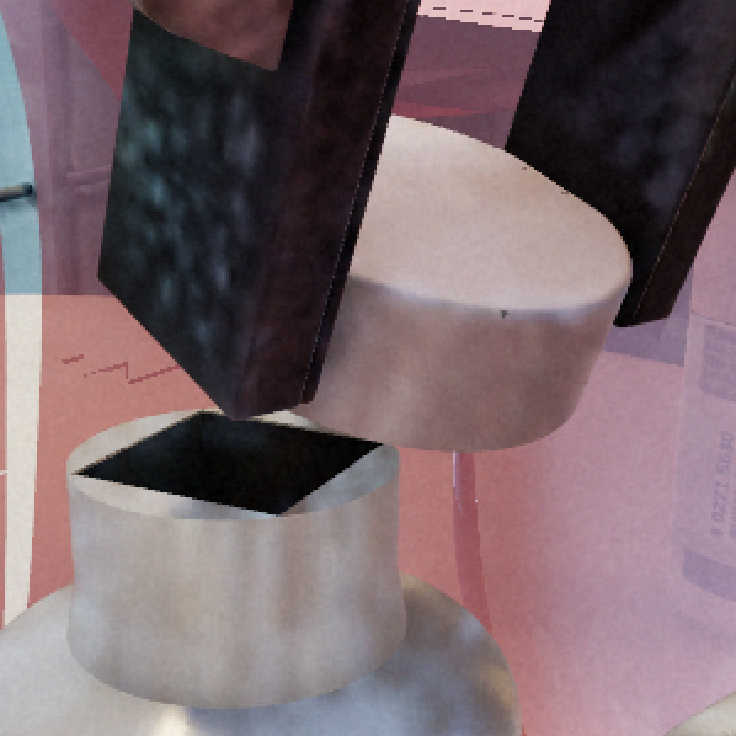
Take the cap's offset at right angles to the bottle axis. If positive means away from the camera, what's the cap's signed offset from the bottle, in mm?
+2.9 mm
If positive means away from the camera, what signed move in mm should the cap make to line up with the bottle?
-2.9 mm
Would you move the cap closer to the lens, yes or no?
Yes
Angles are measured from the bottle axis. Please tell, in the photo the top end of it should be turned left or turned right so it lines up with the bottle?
left
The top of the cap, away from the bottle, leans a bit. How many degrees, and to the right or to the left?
13° to the right
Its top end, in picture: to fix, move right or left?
left
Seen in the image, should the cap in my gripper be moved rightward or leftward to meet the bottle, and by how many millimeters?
Leftward, 13.4 mm
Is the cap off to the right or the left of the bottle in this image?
The right
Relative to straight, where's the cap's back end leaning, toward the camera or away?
It's leaning toward the camera.
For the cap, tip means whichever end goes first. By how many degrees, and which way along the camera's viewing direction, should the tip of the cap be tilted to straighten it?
16° toward the camera
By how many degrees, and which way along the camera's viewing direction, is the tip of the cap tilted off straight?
16° away from the camera
